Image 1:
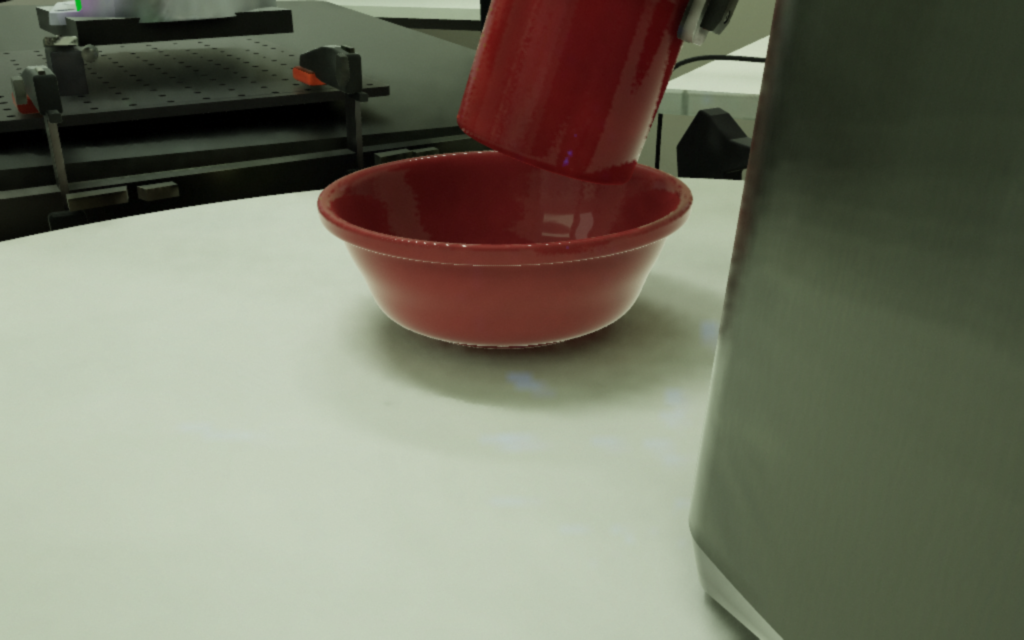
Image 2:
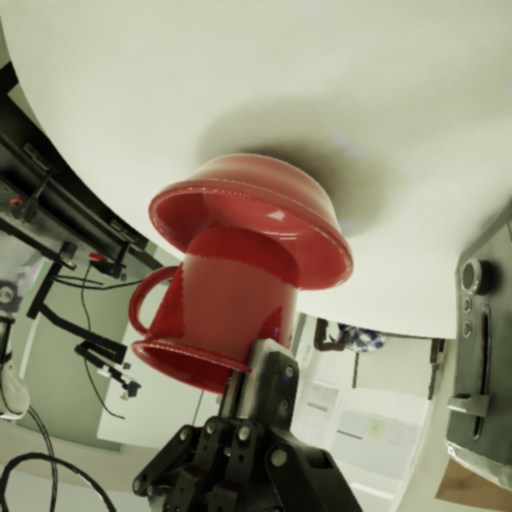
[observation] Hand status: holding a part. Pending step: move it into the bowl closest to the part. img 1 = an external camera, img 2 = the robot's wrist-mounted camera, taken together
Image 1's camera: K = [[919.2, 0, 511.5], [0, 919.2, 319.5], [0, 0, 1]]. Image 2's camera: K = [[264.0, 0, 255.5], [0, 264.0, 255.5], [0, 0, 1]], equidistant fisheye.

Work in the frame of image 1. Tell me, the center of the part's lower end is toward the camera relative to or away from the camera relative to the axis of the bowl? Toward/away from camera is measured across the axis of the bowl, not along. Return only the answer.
away
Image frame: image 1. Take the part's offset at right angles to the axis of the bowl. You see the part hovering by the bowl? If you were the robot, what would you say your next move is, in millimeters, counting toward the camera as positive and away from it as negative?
+1 mm
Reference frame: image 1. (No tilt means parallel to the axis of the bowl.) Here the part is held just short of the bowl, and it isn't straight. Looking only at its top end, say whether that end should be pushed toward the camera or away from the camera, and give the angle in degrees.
Toward the camera, 3°
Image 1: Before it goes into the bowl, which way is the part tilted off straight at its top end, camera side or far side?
Far side
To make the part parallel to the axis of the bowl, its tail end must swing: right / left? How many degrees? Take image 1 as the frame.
left, 19 degrees
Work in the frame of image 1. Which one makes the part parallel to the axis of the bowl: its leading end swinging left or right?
right
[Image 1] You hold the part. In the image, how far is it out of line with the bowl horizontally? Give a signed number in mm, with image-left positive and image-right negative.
-16 mm
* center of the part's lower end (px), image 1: (541, 153)
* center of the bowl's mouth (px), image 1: (504, 189)
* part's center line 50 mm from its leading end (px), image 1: (580, 41)
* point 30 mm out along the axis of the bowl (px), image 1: (503, 121)
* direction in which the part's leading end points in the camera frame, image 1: [-0.32, 0.89, 0.33]
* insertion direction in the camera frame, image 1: [0.01, 0.92, 0.39]
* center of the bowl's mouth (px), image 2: (246, 254)
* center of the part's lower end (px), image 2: (243, 266)
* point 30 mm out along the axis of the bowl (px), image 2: (234, 290)
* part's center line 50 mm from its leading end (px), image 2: (223, 330)
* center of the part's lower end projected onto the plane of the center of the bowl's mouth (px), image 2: (249, 247)
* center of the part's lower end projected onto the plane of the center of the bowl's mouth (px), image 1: (541, 188)
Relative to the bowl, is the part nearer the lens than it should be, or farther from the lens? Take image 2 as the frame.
Nearer
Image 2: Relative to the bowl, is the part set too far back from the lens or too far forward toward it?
Too far forward toward the lens, 16 mm.
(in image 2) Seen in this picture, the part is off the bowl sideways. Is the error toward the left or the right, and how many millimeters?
Toward the right, 1 mm
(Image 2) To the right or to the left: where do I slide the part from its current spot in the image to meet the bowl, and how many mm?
To the left, 1 mm
